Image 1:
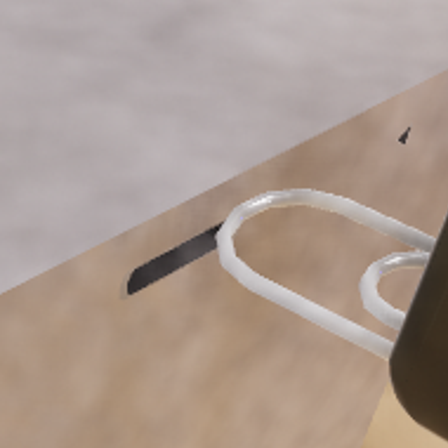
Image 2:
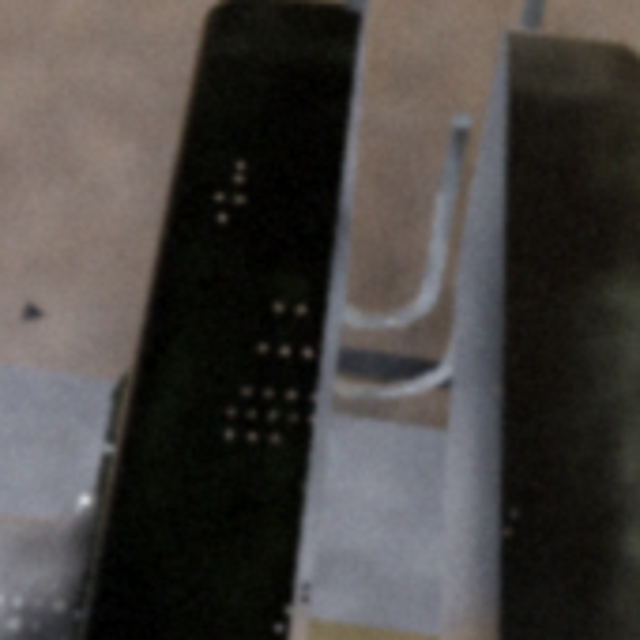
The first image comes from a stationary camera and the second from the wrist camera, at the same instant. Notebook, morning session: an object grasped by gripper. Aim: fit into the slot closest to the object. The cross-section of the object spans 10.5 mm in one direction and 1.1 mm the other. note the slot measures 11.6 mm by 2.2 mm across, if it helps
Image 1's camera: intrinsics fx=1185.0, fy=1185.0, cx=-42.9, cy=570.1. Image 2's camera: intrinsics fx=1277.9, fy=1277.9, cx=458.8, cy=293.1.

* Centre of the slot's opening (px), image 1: (182, 255)
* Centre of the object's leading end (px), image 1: (232, 211)
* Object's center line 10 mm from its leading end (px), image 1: (359, 272)
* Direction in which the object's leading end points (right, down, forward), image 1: [-0.69, -0.54, 0.49]
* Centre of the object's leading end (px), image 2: (380, 395)
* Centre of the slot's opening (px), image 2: (411, 370)
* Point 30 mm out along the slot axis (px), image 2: (464, 96)
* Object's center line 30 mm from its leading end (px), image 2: (415, 133)
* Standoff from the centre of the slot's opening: 1.8 mm
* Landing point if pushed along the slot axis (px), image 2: (378, 407)
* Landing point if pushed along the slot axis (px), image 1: (211, 199)
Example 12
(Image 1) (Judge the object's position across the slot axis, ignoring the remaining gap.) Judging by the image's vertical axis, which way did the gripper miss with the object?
Up
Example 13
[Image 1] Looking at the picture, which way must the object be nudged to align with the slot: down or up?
Down
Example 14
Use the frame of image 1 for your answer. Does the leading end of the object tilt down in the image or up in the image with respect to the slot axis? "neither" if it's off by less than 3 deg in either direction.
neither
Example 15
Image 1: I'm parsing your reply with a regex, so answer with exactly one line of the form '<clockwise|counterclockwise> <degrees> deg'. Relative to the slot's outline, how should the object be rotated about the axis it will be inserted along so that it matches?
clockwise 12 deg
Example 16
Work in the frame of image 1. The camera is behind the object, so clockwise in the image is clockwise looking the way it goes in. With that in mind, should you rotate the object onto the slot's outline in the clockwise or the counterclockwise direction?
Rotate it in the clockwise direction.
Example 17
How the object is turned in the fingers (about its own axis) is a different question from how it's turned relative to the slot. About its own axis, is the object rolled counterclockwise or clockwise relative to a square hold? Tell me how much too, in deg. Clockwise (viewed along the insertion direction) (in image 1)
Counterclockwise, 8 deg
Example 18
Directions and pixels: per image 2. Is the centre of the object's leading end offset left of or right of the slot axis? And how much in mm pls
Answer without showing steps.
Left, 1.9 mm
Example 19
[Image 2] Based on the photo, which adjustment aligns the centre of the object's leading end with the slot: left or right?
Right
